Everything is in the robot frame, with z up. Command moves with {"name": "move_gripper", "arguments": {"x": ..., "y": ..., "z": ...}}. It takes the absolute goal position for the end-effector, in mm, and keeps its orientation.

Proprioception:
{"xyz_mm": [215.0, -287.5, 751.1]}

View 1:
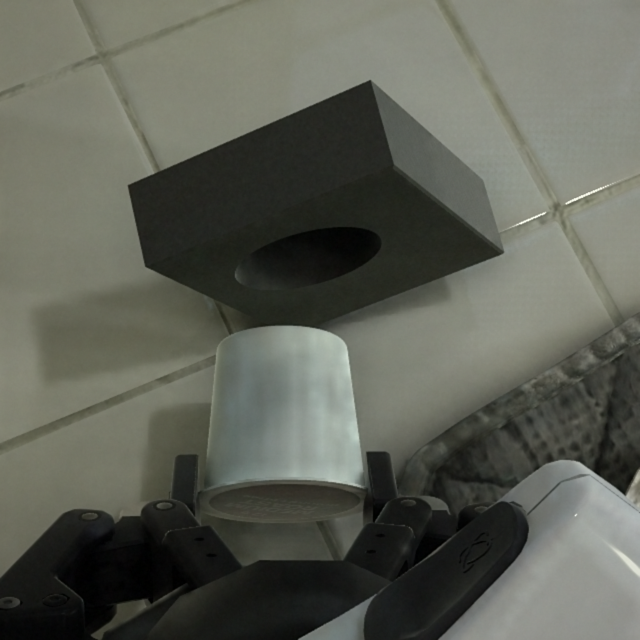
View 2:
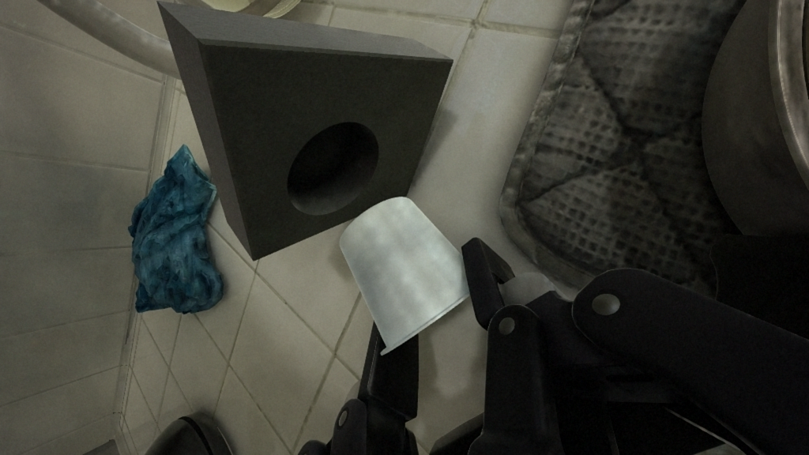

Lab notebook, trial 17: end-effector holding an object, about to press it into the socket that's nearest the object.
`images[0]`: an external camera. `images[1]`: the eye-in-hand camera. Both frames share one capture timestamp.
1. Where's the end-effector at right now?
[215.0, -287.5, 751.1]

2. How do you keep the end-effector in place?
{"name": "move_gripper", "arguments": {"x": 215.0, "y": -287.5, "z": 751.1}}
